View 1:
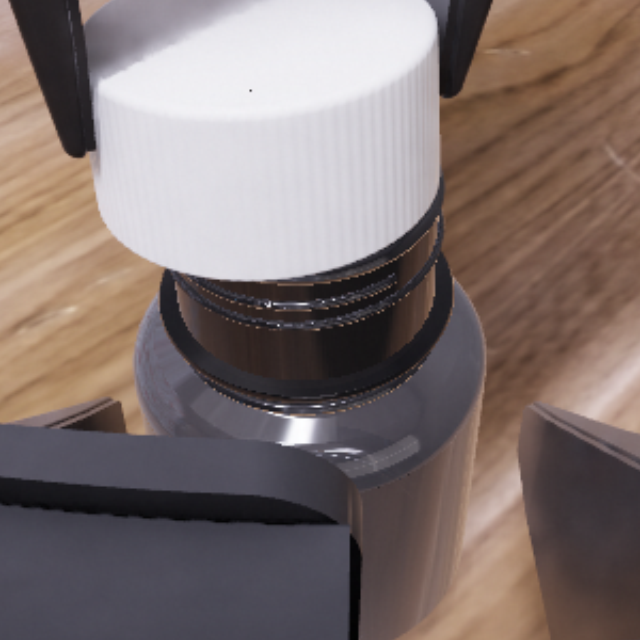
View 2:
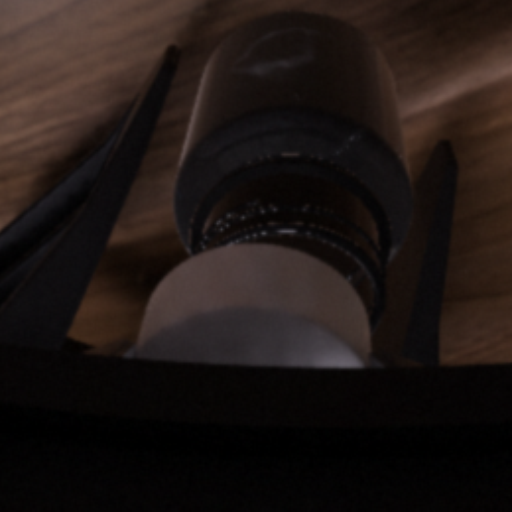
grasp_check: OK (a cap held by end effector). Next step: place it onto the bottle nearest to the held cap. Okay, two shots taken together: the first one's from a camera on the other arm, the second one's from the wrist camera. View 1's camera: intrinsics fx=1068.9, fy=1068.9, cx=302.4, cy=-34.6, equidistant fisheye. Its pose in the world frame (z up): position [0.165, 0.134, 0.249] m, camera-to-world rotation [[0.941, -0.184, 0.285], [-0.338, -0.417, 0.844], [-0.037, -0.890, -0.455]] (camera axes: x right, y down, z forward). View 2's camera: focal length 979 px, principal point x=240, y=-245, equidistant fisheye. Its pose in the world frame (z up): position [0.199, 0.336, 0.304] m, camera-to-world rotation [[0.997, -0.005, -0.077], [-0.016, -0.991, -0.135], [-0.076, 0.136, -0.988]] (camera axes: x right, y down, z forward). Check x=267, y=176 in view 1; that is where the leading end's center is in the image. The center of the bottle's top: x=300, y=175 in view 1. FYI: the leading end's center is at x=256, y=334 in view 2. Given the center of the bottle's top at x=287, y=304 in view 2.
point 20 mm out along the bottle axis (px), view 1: x=293, y=25
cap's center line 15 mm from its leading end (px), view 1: x=256, y=53
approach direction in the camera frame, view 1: [0.04, 0.89, 0.45]
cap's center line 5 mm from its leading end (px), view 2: x=254, y=351
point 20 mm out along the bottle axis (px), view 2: x=282, y=384
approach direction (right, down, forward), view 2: [0.08, -0.14, 0.99]
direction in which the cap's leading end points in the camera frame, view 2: [0.07, -0.03, 1.00]
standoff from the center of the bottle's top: 4 mm
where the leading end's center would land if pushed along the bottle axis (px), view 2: x=257, y=319
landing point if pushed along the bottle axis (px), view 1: x=269, y=204

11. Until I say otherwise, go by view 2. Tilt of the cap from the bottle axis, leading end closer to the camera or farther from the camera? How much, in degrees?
farther, 6°

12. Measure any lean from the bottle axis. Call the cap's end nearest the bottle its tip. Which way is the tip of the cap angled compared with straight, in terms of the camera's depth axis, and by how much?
Away from the camera, 6°

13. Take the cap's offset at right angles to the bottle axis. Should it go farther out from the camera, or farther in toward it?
Farther in toward the camera, 4 mm.

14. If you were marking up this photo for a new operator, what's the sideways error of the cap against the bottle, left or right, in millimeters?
Left, 5 mm

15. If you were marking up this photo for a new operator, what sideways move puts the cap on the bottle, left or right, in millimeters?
Right, 5 mm

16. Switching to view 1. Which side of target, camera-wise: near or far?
Near.

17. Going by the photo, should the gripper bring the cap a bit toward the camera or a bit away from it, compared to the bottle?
A bit away from the camera, 5 mm.
